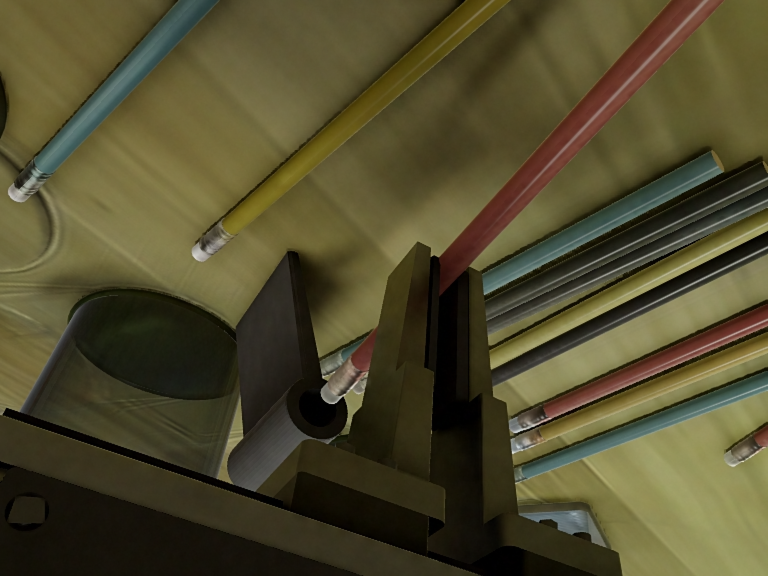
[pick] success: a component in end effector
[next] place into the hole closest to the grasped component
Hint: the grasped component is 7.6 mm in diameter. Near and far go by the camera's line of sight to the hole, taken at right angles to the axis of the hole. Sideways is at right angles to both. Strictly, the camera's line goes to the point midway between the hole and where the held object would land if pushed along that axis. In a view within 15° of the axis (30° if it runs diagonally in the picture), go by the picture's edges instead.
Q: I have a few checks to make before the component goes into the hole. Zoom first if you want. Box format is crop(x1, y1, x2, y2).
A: crop(290, 340, 390, 440)
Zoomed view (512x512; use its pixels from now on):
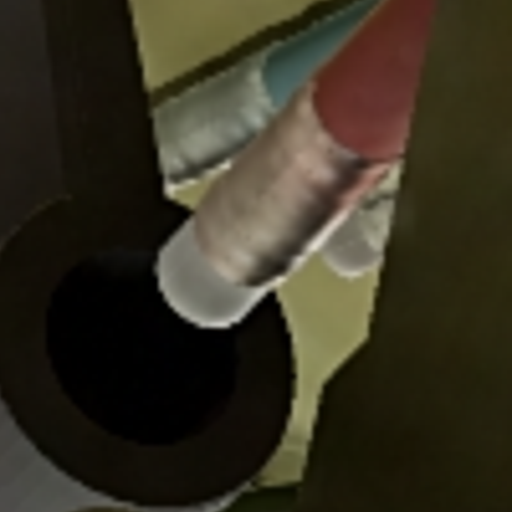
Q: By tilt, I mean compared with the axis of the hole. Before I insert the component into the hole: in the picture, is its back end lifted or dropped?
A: Lifted
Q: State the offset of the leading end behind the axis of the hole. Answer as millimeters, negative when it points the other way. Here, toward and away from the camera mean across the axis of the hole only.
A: 4.2
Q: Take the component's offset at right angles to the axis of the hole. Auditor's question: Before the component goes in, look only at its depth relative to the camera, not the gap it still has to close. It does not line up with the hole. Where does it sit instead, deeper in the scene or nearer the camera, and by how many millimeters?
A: Deeper in the scene, 4.2 mm
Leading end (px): [198, 286]
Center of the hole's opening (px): [143, 344]
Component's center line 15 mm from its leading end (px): [305, 171]
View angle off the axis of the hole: 34°
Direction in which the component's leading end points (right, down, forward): [-0.49, 0.57, 0.66]
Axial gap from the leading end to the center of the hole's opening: 2.7 mm
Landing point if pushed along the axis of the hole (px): [180, 303]
